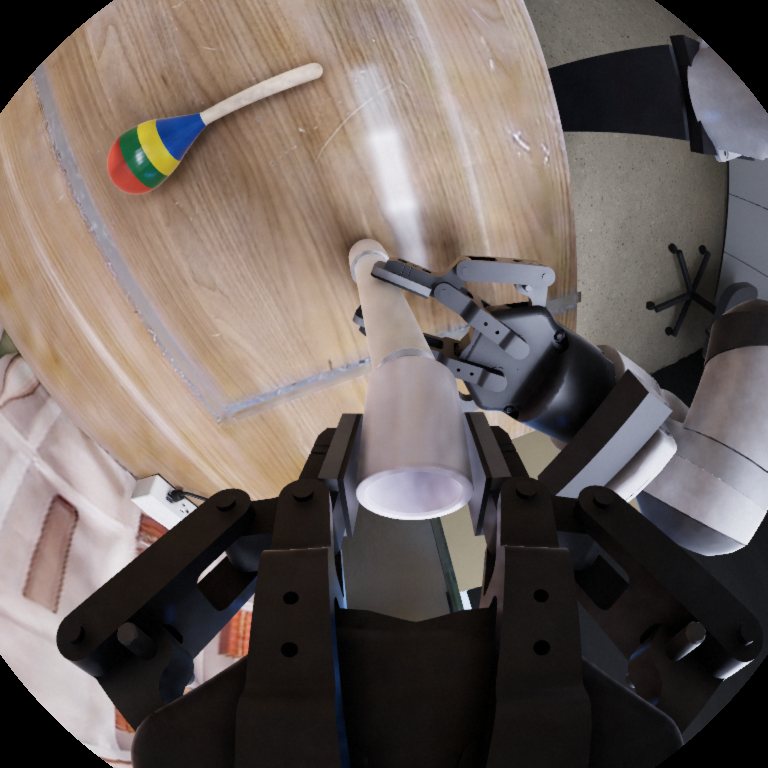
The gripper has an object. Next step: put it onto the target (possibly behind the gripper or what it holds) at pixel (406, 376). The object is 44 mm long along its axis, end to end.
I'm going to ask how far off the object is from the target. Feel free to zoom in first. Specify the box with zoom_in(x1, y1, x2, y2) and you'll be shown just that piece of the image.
zoom_in(310, 290, 560, 540)
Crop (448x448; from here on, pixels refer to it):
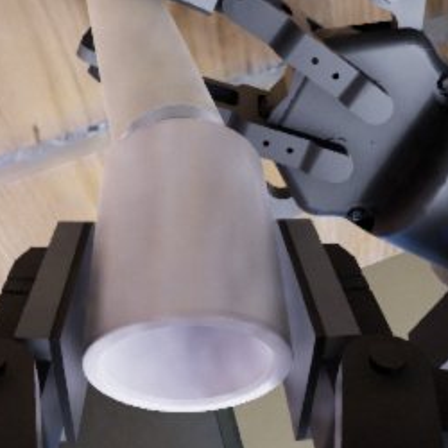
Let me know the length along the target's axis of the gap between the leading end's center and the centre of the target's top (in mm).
12.9 mm
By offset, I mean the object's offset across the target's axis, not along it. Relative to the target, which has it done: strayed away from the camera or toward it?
toward
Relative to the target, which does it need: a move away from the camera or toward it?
away
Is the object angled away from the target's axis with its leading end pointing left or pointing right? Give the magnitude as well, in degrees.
Right, 11°
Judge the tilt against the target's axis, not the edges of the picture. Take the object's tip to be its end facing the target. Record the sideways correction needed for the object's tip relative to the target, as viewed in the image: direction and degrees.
Left, 11°
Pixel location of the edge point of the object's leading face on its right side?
[263, 166]
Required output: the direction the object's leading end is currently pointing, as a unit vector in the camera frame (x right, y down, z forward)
[0.04, -0.68, 0.73]
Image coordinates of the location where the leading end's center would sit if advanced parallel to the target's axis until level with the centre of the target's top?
[171, 145]
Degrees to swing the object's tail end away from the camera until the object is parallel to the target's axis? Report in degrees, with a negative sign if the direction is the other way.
-2
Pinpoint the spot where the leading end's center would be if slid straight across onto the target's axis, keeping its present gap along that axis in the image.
[185, 191]
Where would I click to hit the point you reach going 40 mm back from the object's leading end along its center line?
[187, 351]
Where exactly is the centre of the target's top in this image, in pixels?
[173, 155]
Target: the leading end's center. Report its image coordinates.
[182, 181]
